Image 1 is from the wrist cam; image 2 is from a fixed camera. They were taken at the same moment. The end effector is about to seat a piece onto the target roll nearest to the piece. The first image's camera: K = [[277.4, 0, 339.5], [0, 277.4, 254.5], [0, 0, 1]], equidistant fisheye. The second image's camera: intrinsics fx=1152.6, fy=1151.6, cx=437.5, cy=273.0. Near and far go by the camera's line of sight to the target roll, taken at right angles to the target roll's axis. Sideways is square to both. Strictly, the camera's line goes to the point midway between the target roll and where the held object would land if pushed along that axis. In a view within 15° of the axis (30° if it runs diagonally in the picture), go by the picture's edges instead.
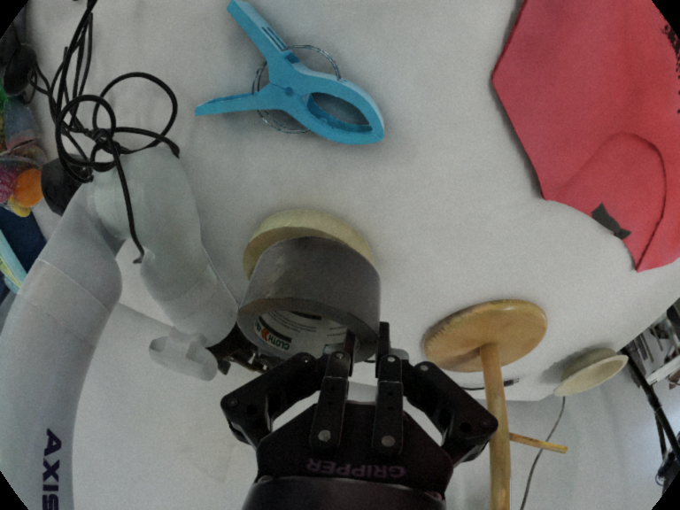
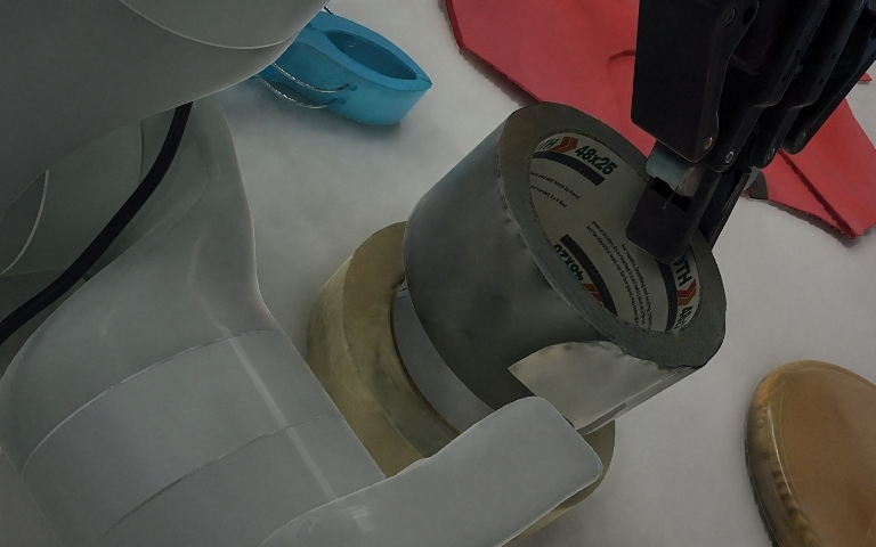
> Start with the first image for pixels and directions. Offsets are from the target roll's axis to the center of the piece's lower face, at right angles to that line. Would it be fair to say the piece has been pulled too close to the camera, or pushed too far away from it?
pulled
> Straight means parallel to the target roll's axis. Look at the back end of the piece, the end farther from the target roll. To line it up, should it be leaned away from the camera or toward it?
Toward it
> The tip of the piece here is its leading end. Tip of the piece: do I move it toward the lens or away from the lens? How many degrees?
Away from the lens, 3°
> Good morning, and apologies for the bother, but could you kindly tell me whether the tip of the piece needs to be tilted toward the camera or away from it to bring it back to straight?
Away
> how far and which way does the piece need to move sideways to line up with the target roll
10 mm left
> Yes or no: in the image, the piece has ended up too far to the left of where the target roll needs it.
No
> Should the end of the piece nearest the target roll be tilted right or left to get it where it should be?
right
